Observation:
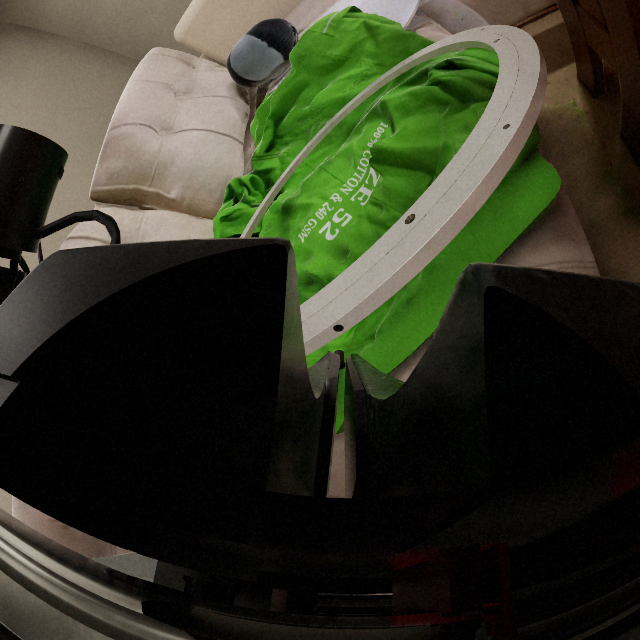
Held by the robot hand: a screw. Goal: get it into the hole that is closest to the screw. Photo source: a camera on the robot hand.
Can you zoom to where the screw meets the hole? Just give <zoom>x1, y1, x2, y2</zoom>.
<zoom>290, 280, 390, 380</zoom>
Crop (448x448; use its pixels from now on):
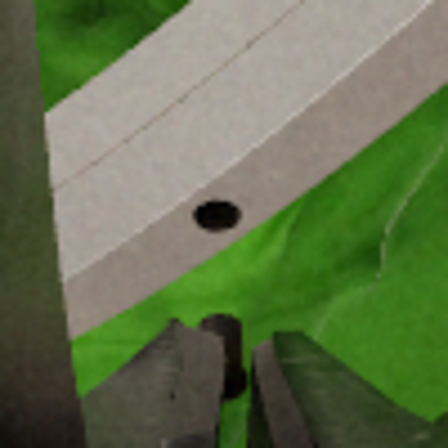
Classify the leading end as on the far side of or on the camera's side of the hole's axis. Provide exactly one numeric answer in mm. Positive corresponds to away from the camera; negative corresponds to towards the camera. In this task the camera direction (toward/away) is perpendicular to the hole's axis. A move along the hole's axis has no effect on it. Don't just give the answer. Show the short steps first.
Leading end at (219, 326), hole at (217, 215)
Gap along the axis ≈ 8.4 mm
Pushed straight in, it lands at (218, 258)
Its miss has a component of 42.8 px away from the camera
Scale that way ≈ 6.99 px/mm
Offset = 42.8 / 6.99 = 6.1 mm
Final answer: 6.1
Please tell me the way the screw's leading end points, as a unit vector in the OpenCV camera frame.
[0.02, -0.75, 0.66]
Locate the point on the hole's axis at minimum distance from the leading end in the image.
(219, 284)
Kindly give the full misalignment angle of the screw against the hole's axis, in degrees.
2°
